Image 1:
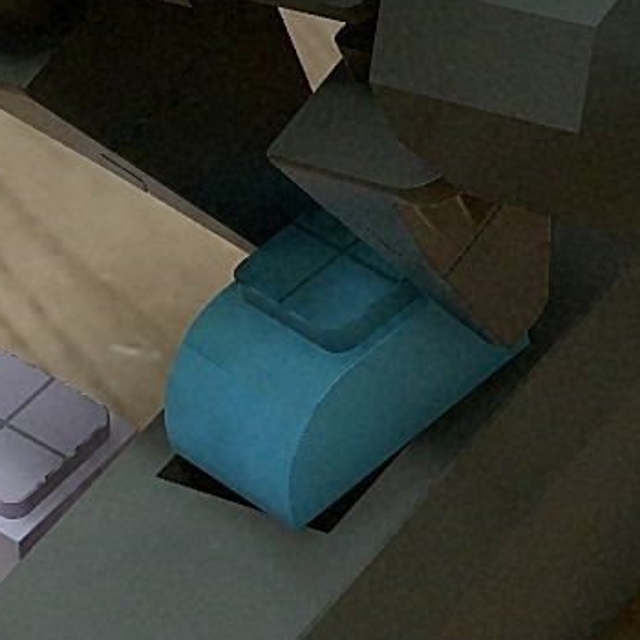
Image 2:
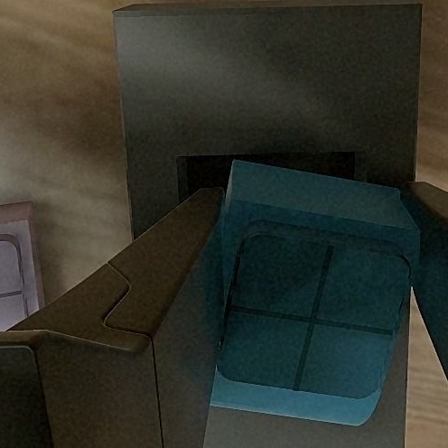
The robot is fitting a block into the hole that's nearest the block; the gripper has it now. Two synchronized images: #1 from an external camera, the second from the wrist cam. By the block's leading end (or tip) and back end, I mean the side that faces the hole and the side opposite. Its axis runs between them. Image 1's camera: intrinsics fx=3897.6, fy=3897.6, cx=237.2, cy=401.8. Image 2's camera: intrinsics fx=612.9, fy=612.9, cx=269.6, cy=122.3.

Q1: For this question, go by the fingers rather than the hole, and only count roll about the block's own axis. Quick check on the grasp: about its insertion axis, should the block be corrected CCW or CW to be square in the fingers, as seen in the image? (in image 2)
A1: CCW
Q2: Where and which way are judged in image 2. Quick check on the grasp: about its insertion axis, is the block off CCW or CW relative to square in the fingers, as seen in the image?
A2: CW
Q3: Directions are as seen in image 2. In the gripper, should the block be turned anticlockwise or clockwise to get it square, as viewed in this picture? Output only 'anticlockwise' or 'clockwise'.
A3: anticlockwise
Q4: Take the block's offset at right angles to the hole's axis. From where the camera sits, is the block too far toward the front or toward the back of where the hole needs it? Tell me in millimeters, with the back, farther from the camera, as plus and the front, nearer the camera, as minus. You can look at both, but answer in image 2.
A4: +1 mm
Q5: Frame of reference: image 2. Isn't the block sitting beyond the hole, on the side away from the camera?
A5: Yes
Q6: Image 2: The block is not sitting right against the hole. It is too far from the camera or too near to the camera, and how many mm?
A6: Too far from the camera, by 1 mm.
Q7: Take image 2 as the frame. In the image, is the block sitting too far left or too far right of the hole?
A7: Right
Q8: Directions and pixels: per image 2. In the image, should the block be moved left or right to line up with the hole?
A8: Left
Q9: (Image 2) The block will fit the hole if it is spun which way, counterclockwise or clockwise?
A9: counterclockwise
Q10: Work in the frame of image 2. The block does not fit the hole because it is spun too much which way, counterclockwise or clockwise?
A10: clockwise
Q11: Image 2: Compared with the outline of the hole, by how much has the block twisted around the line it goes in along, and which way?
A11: Clockwise, 13°.
